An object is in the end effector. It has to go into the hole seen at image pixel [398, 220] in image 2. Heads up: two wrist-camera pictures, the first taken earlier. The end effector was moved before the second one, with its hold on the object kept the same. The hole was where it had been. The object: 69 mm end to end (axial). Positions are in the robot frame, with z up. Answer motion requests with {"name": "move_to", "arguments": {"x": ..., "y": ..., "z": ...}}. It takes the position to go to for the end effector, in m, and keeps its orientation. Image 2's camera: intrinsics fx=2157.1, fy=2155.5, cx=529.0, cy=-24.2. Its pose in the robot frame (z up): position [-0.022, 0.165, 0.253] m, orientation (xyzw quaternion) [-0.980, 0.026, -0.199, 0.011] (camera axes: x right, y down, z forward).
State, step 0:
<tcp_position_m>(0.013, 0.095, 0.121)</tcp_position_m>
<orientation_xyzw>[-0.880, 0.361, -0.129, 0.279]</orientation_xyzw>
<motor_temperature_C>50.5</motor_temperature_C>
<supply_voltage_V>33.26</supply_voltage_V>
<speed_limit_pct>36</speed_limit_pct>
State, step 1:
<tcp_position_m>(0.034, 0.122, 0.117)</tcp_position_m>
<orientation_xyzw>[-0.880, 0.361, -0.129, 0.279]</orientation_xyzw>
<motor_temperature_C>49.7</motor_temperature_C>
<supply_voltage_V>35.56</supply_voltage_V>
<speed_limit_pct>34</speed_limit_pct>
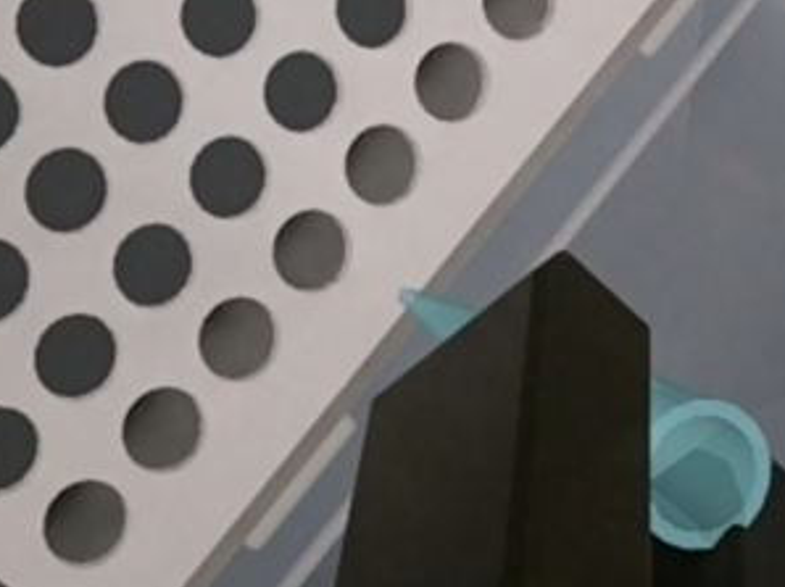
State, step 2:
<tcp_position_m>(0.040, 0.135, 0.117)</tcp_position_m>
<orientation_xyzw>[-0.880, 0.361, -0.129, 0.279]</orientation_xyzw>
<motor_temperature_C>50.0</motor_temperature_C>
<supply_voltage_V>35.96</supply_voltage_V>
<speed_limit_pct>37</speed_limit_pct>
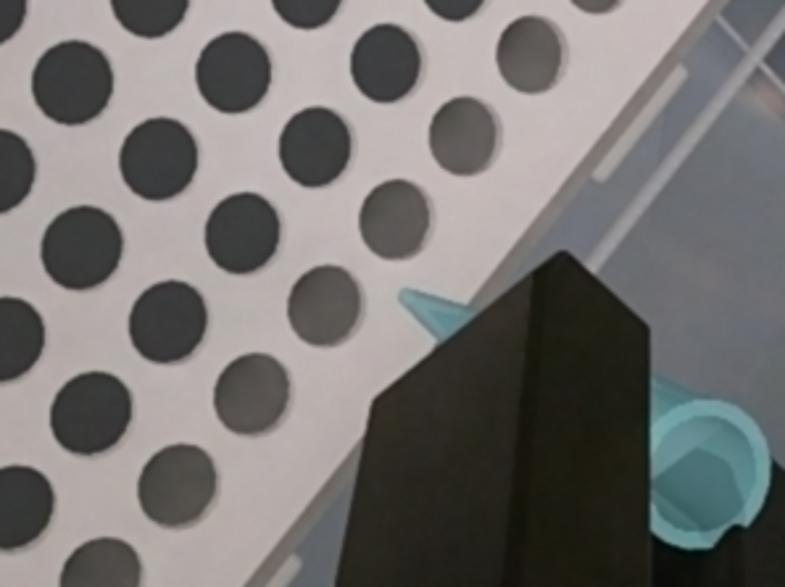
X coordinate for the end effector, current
0.040 m
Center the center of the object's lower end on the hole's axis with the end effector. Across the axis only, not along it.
{"name": "move_to", "arguments": {"x": 0.041, "y": 0.142, "z": 0.117}}
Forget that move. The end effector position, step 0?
(0.013, 0.095, 0.121)
